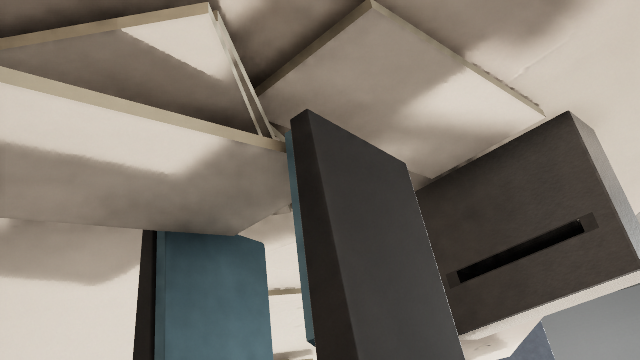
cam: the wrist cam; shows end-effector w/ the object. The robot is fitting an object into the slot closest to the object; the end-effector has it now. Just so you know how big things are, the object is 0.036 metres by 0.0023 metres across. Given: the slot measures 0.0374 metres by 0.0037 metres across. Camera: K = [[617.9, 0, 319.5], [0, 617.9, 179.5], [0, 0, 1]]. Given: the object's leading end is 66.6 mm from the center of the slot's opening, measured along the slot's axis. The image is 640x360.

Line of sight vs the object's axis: 42 deg
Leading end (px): [286, 200]
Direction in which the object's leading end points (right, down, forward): [0.62, 0.13, 0.77]
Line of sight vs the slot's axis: 24 deg
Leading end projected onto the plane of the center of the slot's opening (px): [441, 234]
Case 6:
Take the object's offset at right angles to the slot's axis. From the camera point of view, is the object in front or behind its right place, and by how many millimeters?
Behind, 23.8 mm
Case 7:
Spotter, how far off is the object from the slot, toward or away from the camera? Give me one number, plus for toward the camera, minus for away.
-23.8 mm
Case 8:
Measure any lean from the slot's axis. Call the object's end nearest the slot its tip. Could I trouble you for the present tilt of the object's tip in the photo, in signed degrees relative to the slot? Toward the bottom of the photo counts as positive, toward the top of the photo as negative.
-2°
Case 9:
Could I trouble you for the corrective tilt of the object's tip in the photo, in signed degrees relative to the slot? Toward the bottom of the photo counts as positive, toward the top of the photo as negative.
+2°
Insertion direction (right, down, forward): [0.65, 0.18, 0.74]
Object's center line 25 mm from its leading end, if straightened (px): [194, 180]
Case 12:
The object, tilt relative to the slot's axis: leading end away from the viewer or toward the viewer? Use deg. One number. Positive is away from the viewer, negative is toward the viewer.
+3
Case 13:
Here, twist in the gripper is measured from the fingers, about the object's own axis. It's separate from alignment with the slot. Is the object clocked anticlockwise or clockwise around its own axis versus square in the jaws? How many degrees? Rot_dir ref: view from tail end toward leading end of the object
1 deg anticlockwise
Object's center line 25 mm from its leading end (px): [196, 186]
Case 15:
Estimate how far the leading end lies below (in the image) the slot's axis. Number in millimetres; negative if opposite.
-0.6
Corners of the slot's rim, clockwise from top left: [456, 271], [579, 218], [584, 231], [460, 283]
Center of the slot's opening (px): [516, 252]
